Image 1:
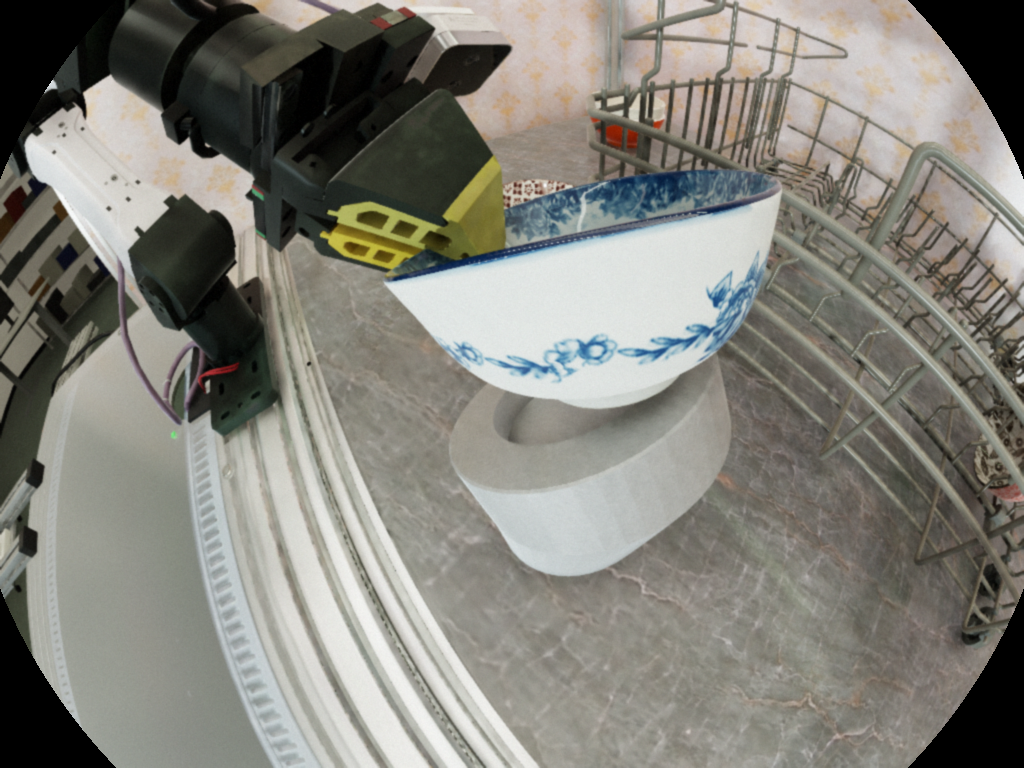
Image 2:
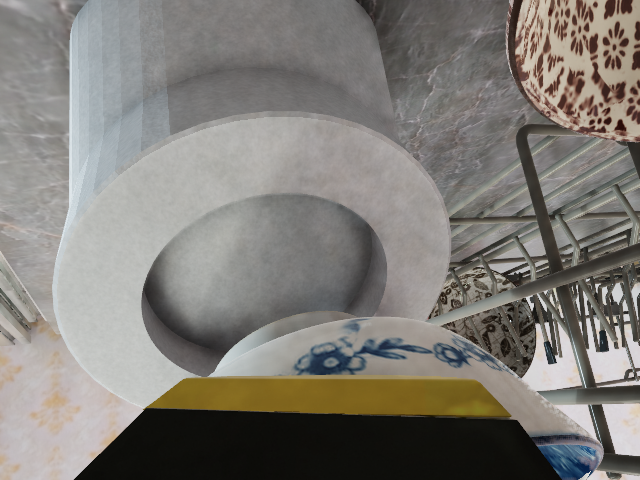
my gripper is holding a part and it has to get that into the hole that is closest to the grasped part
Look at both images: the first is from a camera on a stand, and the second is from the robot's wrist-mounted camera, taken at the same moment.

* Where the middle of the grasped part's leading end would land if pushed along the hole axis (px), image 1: (620, 380)
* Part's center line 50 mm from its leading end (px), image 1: (578, 221)
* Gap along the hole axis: 6 mm
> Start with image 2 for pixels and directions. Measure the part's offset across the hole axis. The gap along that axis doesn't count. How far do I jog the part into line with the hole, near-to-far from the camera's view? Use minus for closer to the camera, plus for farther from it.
-21 mm
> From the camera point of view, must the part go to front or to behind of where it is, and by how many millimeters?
To front, 21 mm
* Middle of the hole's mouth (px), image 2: (271, 300)
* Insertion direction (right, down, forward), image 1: [0.45, 0.80, 0.39]
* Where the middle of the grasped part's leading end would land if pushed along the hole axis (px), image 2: (290, 346)
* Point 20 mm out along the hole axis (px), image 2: (286, 353)
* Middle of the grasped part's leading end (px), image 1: (614, 365)
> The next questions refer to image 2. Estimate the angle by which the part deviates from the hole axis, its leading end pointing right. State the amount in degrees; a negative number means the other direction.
-3
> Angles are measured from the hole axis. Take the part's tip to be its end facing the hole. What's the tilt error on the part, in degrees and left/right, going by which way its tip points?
3° left
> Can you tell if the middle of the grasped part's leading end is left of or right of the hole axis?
Right
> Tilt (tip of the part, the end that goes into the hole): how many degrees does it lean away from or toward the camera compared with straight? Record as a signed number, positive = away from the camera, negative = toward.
-9°
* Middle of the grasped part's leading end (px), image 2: (294, 362)
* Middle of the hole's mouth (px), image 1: (573, 382)
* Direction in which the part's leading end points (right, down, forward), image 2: [-0.32, -0.68, 0.66]
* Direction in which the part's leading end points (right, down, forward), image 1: [0.31, 0.82, 0.48]
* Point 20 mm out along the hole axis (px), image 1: (551, 338)
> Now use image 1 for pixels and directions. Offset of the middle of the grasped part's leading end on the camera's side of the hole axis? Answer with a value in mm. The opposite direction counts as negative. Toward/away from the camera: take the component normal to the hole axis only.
13
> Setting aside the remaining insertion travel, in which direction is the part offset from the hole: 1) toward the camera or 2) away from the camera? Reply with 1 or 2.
1
